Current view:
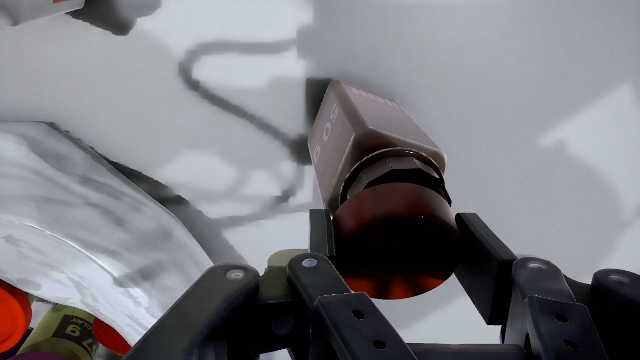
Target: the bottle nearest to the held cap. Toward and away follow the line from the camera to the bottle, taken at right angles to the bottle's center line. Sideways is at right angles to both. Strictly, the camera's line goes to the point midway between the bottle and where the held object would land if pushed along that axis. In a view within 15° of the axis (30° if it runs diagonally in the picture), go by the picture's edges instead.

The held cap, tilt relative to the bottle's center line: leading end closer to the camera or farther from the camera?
Closer

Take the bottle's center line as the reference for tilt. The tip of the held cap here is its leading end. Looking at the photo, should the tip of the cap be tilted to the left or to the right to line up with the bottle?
To the left.

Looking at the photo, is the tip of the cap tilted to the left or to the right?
To the right.

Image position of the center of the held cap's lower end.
(391, 230)

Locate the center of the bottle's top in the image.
(401, 214)

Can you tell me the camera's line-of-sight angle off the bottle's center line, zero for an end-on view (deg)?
34

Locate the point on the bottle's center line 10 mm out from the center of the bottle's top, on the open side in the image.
(409, 229)

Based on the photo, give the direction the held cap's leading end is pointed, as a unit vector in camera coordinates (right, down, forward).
[-0.01, -0.62, 0.79]

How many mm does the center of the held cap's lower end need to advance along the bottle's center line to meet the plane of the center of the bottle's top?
6.6 mm

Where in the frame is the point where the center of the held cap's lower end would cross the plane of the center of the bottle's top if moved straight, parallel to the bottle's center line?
(386, 220)

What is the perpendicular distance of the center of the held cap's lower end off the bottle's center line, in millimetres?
5.9
